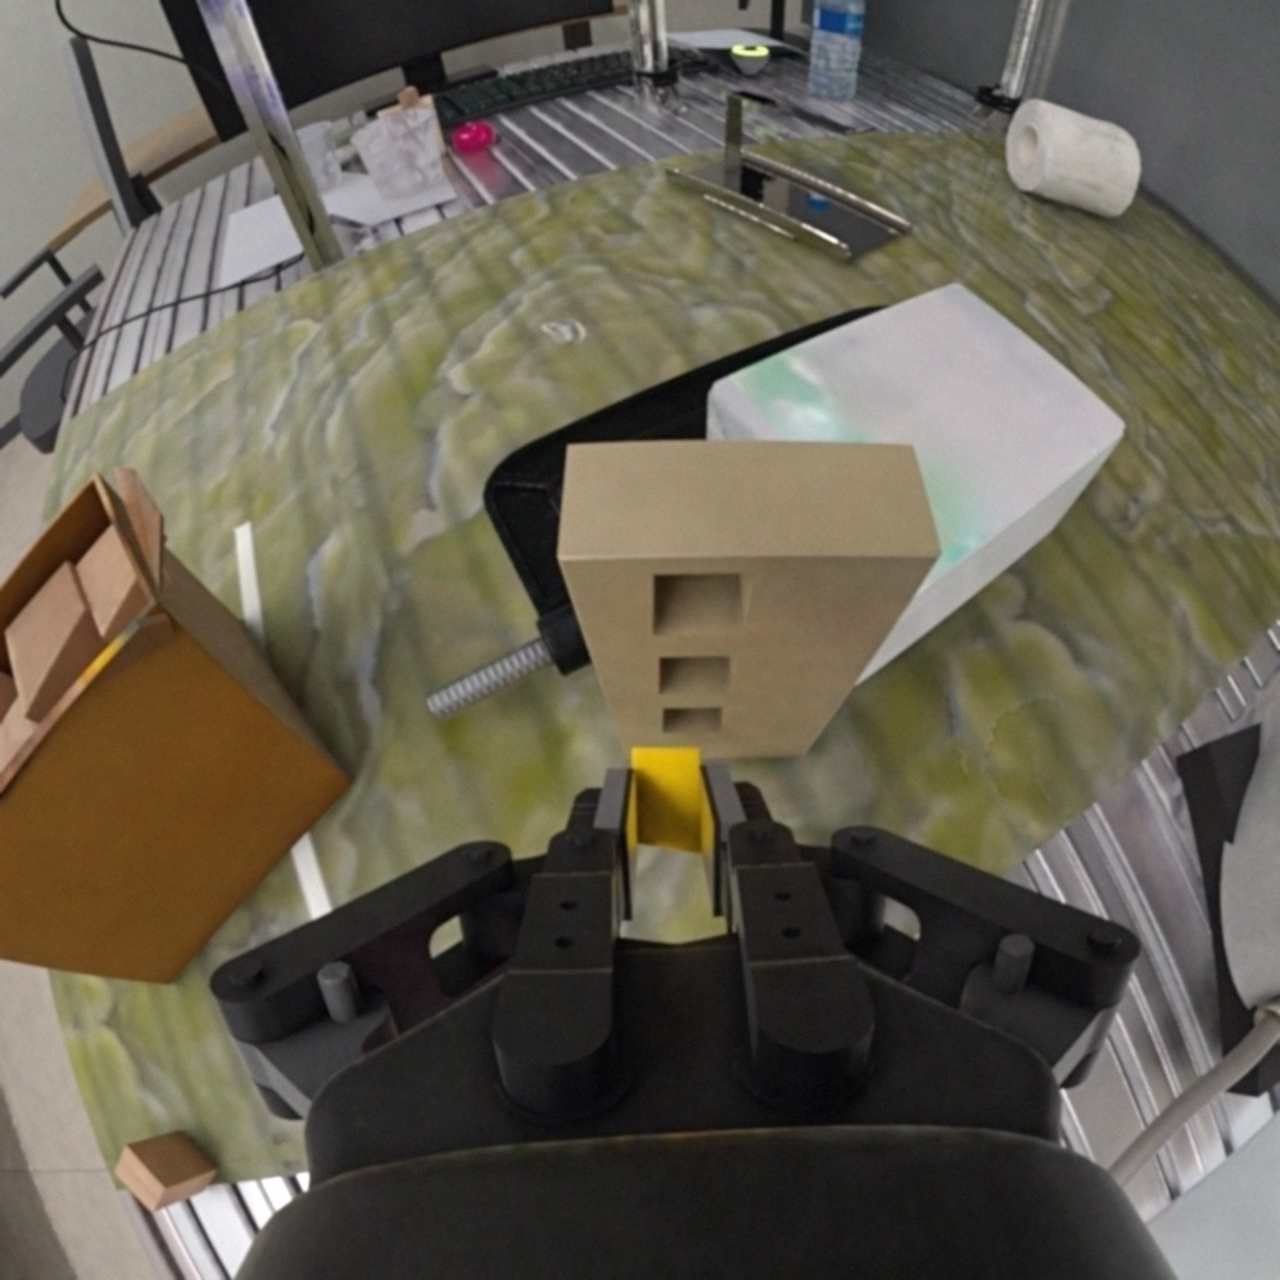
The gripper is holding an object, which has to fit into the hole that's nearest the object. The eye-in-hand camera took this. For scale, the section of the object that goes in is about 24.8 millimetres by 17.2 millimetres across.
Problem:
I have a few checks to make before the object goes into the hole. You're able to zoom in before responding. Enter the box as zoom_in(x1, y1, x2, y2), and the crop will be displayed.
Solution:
zoom_in(440, 570, 800, 930)
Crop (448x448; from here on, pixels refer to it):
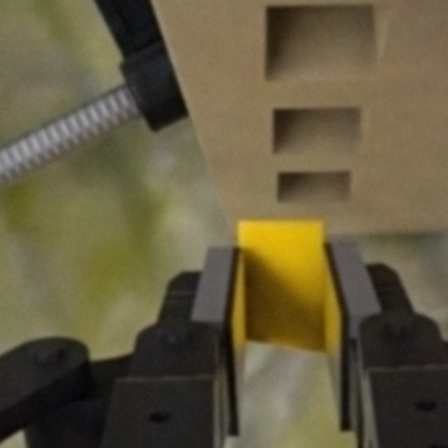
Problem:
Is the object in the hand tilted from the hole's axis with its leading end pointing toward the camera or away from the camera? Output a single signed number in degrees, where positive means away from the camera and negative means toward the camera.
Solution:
-6
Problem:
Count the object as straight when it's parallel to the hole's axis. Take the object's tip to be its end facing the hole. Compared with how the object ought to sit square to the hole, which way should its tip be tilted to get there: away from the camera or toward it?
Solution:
Away from the camera
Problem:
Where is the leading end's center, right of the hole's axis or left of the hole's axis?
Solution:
left
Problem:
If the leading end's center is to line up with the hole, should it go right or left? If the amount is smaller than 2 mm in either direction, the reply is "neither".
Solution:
right
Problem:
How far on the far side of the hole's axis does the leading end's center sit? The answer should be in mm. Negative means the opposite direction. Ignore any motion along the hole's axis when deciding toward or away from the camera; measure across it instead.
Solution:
4.2
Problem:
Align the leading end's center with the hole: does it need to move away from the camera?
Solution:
no
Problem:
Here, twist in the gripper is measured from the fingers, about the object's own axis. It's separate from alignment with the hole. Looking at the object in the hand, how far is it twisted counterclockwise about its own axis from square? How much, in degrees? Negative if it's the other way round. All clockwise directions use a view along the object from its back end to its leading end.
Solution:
1
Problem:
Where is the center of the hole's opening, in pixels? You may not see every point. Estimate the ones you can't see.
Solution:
(318, 132)
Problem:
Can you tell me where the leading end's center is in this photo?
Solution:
(281, 228)
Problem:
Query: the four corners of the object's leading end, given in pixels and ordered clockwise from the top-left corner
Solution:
(238, 220), (323, 220), (319, 235), (245, 235)
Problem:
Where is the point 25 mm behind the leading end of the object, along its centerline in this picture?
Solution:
(281, 345)
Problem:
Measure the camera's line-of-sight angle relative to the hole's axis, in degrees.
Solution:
69°
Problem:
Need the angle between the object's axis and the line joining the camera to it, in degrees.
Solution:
82°
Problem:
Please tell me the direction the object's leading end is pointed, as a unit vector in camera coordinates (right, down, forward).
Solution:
[0.01, -0.95, 0.30]
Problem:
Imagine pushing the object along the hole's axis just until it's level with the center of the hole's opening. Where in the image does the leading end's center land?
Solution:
(281, 140)
